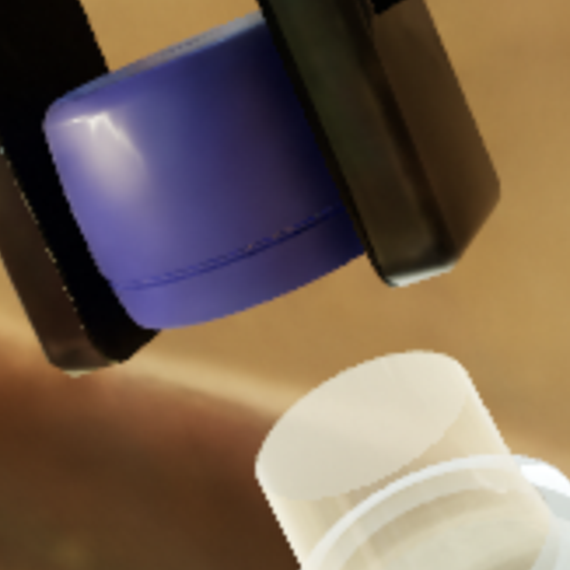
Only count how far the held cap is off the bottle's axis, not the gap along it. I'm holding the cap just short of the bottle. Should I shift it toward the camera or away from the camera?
I should shift it toward the camera.

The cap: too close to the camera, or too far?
Too far

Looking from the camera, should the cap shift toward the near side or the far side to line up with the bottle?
Near side

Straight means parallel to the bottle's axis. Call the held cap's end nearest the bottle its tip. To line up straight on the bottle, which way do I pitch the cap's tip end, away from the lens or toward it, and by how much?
Away from the lens, 9°

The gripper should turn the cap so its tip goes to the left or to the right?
So the tip goes to the right.

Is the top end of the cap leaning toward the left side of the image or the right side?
Right side
